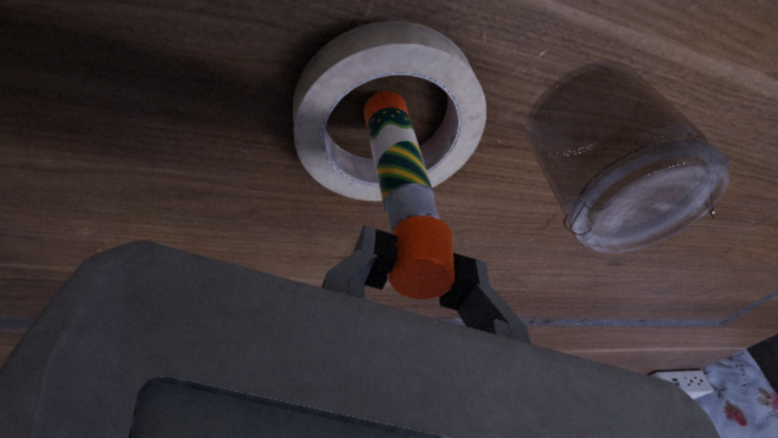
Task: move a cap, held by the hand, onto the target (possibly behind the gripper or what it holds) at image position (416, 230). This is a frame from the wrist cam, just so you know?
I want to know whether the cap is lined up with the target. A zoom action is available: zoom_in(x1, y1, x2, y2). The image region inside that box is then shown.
zoom_in(310, 150, 480, 320)
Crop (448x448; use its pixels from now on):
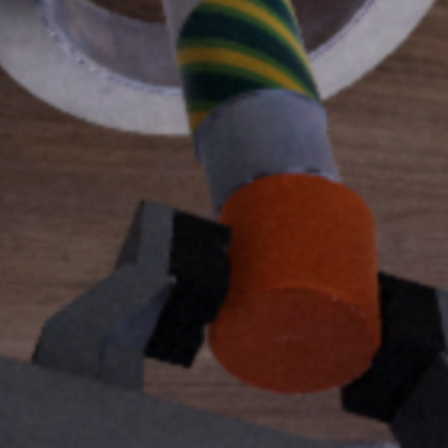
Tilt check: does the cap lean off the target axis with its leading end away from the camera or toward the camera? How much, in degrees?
Away, 10 degrees
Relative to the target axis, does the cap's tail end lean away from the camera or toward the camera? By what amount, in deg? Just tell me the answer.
Toward, 10 degrees
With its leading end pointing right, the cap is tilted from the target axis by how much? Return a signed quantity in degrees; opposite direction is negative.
12
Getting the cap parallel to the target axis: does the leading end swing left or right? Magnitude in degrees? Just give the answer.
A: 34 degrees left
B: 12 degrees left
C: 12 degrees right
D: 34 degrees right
B
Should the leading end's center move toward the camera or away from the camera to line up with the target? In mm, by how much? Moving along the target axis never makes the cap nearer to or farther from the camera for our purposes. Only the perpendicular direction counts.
Away, 11.4 mm
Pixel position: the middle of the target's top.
[280, 213]
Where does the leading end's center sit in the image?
[295, 231]
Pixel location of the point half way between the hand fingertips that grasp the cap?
[286, 270]
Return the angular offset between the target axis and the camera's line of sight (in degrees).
54 degrees
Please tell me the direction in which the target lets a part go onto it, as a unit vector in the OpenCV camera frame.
[-0.17, -0.76, 0.63]
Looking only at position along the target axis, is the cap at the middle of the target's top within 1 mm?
No
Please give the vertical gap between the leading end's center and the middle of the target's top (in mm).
12.8 mm
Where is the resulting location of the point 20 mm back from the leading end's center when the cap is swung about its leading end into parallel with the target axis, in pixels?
[322, 332]
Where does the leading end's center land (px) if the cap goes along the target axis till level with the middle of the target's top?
[279, 173]
